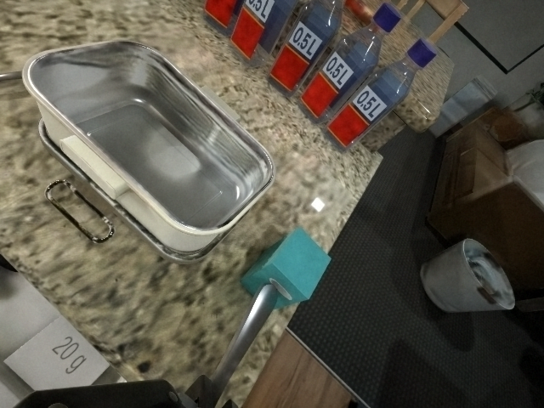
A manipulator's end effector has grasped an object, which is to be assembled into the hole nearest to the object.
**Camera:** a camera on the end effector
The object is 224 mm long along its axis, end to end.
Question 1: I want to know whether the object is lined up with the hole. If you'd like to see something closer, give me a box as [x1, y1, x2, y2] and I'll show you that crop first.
[180, 250, 310, 380]
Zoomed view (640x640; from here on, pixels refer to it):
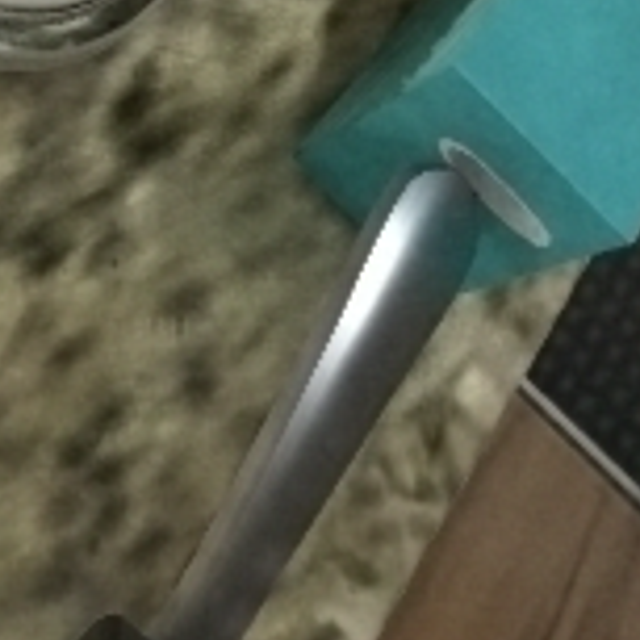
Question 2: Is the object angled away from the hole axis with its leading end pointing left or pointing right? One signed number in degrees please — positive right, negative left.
-4
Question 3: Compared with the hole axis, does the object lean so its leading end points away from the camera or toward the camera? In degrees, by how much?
13° away
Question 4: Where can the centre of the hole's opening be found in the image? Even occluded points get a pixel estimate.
x=493, y=192
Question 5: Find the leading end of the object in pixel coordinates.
x=458, y=174
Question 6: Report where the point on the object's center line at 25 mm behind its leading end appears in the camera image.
x=394, y=283
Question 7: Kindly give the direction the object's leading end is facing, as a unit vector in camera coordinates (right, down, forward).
[0.40, -0.41, 0.82]
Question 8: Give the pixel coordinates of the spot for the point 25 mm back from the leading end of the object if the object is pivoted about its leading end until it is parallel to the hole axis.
x=375, y=293
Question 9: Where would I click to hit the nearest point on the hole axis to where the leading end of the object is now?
x=490, y=198
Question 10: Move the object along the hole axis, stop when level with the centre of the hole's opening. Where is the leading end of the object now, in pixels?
x=461, y=169
